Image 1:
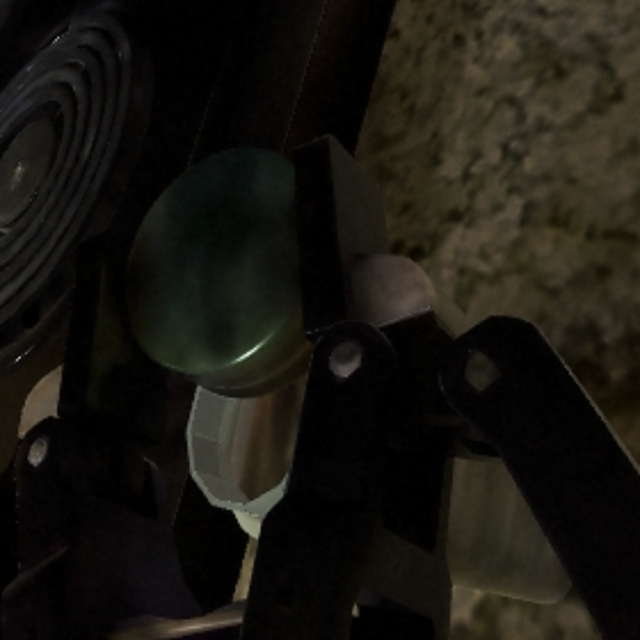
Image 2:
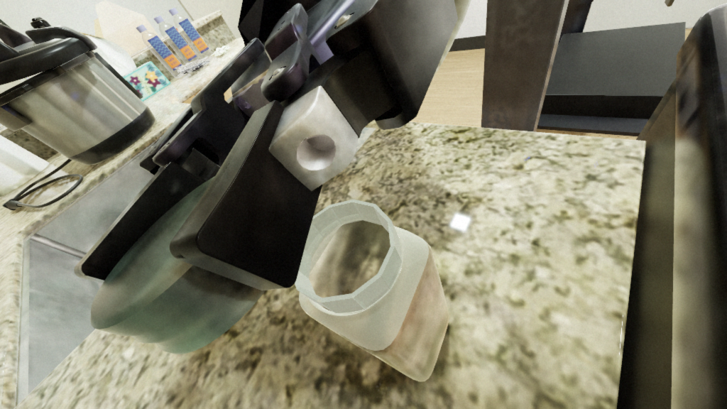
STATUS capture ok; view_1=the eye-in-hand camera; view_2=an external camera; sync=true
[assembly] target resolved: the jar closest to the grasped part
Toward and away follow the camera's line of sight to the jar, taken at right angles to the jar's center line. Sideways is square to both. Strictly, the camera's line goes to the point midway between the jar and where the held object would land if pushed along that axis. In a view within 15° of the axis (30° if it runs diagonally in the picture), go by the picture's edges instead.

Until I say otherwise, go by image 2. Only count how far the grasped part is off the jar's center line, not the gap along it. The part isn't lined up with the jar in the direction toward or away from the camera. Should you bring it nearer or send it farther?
Nearer

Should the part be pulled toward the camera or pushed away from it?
pulled

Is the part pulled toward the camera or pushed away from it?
pushed

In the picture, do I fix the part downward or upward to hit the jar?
Fix it upward in the picture.

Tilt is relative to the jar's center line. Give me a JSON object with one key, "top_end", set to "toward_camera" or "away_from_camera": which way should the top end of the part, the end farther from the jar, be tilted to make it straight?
{"top_end": "toward_camera"}

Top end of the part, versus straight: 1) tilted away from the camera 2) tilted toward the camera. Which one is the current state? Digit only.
1
